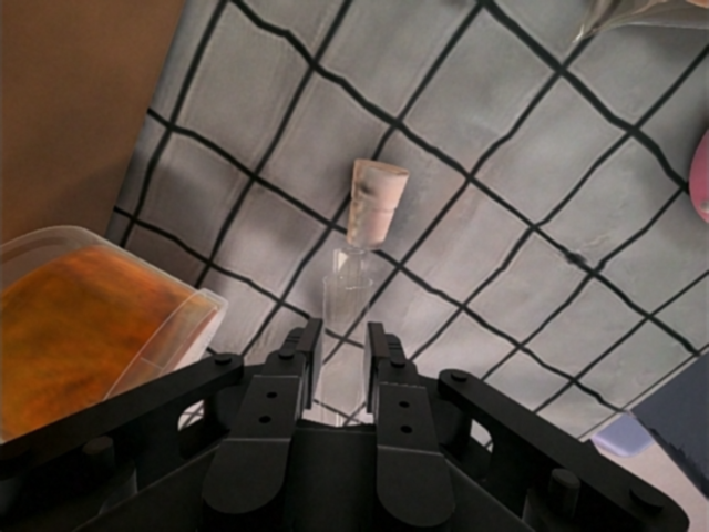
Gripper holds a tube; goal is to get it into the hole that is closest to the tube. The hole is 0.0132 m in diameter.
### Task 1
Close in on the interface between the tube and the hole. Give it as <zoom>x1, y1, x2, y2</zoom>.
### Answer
<zoom>280, 160, 440, 320</zoom>
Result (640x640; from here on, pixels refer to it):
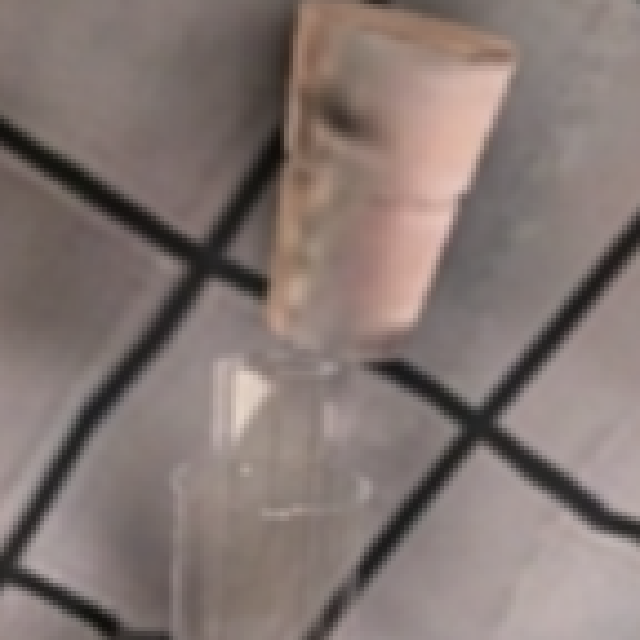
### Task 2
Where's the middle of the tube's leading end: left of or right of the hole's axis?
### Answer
left
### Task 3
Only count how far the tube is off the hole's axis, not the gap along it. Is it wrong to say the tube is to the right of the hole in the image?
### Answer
Yes
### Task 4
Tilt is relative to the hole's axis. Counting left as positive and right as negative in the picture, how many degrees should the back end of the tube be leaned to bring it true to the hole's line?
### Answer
9°
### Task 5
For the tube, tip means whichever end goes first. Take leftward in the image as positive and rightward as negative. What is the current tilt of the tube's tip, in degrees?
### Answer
9°
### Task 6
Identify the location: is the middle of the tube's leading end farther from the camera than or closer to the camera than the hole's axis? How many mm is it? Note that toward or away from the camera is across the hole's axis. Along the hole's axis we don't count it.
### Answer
closer, 2.8 mm
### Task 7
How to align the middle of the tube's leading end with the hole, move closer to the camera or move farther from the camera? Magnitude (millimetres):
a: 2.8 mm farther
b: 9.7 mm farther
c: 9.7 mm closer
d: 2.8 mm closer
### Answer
a
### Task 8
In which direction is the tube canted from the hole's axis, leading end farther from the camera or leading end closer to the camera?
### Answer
farther
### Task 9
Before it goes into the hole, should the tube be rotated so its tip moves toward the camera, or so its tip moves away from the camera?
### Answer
It should be rotated so its tip moves toward the camera.
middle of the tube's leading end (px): (278,364)
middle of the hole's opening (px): (335,333)
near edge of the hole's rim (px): (331,355)
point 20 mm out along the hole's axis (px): (294,501)
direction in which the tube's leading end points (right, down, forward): [0.06, -0.98, -0.21]
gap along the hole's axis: 3.7 mm
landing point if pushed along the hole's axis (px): (286,331)
